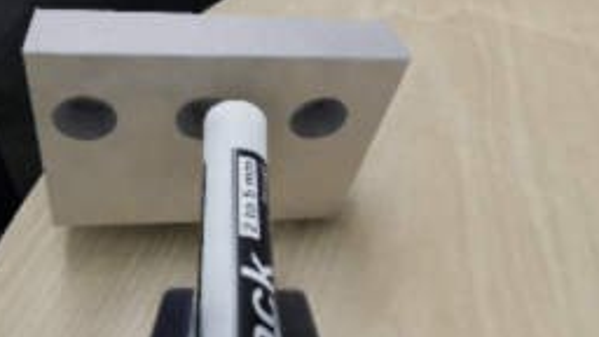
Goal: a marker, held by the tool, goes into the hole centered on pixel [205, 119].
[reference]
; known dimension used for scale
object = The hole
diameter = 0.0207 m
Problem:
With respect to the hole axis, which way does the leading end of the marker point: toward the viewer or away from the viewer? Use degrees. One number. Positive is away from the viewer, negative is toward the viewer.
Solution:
1

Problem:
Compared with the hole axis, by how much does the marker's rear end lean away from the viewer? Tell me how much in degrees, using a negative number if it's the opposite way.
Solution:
-1

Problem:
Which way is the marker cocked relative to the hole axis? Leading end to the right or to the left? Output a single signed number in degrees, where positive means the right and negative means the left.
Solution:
8

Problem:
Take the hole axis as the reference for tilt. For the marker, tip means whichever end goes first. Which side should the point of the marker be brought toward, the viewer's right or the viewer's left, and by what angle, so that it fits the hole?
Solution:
The viewer's left, 8°

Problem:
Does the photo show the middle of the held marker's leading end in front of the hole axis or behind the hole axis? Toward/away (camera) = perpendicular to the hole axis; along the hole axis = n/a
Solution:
in front

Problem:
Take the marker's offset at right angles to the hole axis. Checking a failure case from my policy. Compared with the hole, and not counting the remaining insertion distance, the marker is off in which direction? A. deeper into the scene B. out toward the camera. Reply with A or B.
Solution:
B

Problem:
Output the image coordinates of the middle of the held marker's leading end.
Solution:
(235, 121)

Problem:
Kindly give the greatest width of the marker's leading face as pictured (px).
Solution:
61 px

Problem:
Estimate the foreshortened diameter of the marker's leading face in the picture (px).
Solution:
42 px

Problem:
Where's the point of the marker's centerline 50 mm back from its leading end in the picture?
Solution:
(235, 285)

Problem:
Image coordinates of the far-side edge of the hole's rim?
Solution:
(209, 139)

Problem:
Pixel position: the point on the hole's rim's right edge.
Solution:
(236, 114)

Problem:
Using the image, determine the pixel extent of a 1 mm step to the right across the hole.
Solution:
3.0

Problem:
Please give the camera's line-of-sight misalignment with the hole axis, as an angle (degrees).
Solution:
47 deg

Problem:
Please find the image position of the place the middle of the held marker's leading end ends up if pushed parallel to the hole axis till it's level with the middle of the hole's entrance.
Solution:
(229, 92)
